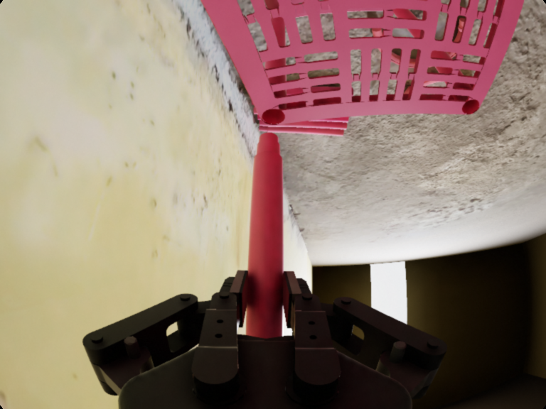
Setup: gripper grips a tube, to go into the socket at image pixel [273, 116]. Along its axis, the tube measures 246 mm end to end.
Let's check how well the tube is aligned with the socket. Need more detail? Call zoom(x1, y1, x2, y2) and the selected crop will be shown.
zoom(200, 90, 330, 220)
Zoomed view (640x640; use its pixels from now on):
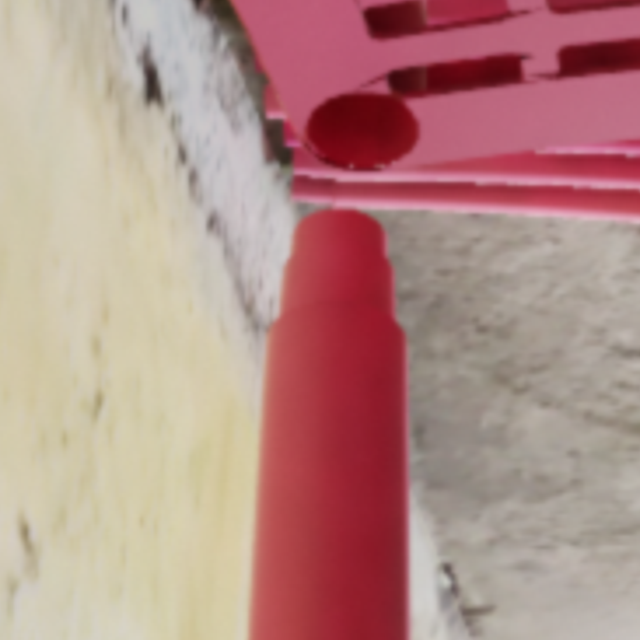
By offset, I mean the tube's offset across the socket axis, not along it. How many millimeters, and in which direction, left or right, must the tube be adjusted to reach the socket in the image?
3.6 mm, right
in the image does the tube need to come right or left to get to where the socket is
right
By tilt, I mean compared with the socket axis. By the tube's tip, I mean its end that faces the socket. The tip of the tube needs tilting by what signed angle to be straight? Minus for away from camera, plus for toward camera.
+5°
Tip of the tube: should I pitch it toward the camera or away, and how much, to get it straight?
Toward, 5°
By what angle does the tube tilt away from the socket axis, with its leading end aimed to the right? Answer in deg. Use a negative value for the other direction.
-1
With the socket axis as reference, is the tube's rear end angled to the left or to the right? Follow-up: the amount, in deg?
right, 1°
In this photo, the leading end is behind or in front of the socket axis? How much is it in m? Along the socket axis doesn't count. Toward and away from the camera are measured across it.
behind, 0.0095 m
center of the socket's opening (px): (362, 130)
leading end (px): (339, 241)
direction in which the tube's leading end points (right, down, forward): [0.01, -0.90, 0.44]
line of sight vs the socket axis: 47°
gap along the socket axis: 0.0198 m
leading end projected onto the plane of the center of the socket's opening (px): (342, 161)
